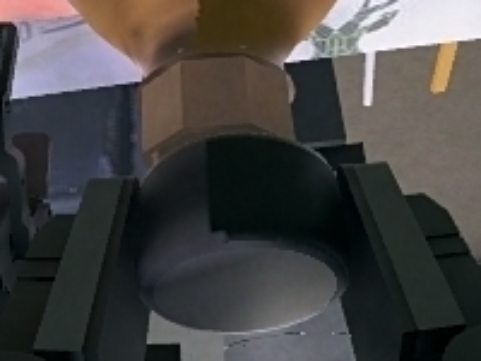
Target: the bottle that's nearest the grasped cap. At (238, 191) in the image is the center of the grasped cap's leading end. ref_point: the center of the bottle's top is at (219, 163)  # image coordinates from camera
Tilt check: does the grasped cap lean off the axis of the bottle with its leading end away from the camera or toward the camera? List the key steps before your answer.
Leading end at (238, 191)
10 mm back along its center line: (242, 247)
If it were straight, that would be at (243, 253)
The difference has a component of 4.9 px toward the camera
At about 2.23 px/mm, that's 4.9 / 2.23 = 2.2 mm
Its tail end leans asin(2.2 / 10) = 13° that way, so its leading end points away from the camera
Final answer: Away
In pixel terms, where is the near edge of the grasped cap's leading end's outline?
(234, 125)
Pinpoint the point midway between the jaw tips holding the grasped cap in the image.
(242, 249)
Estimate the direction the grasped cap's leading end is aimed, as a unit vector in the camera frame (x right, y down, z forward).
[-0.06, -0.71, 0.70]
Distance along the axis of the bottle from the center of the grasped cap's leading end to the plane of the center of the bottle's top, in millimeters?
4.9 mm
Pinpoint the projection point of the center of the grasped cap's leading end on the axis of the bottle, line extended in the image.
(221, 192)
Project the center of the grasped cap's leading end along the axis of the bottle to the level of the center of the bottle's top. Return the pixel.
(235, 161)
